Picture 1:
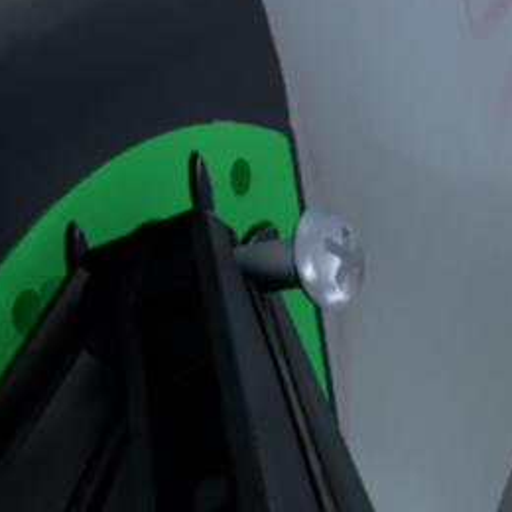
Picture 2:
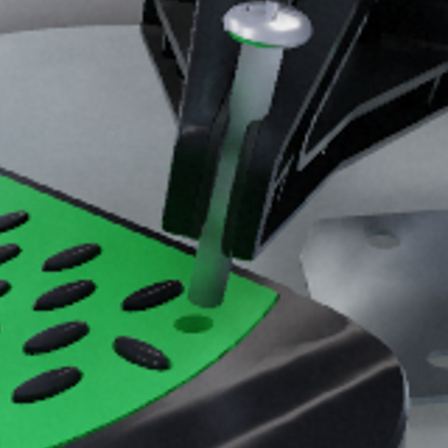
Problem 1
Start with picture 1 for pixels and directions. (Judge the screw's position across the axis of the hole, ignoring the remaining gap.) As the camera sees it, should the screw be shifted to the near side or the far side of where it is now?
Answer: the far side
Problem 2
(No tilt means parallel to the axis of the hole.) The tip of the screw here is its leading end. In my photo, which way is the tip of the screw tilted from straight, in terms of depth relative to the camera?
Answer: Away from the camera
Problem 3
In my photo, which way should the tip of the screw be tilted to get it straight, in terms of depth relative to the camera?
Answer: Toward the camera
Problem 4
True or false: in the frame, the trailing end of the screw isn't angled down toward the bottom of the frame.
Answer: True
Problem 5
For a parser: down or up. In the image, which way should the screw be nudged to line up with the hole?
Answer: down
